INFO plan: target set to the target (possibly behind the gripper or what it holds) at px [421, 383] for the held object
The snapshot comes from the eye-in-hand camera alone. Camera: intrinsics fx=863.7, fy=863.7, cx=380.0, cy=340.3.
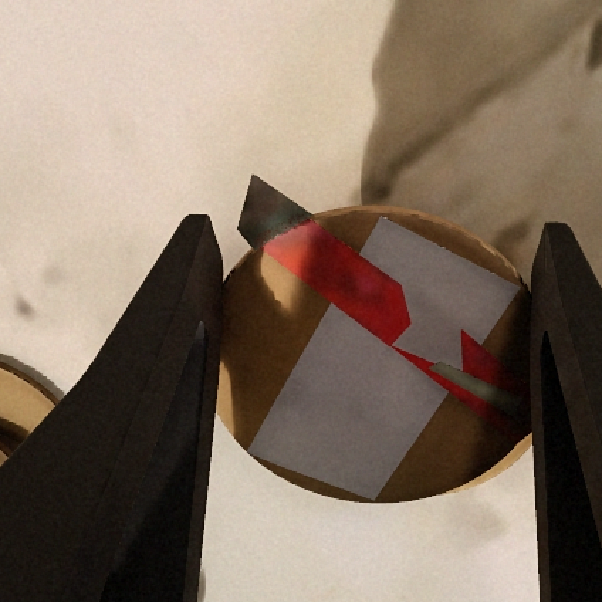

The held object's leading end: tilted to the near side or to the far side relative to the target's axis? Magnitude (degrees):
Near side, 8 degrees

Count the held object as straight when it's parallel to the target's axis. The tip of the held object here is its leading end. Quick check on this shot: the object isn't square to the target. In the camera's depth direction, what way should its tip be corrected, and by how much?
Away from the camera, 8°

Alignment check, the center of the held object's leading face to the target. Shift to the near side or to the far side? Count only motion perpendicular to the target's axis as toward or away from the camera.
Far side
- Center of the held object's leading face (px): [375, 365]
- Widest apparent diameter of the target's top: 269 px
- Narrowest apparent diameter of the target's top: 241 px
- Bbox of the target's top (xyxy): [288, 254, 557, 497]
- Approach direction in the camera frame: [0.03, -0.39, 0.92]
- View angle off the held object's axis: 32 degrees
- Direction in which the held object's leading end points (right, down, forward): [0.03, -0.51, 0.86]
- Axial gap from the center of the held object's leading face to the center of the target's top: 35 mm
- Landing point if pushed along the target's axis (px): [381, 294]
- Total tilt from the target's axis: 8 degrees
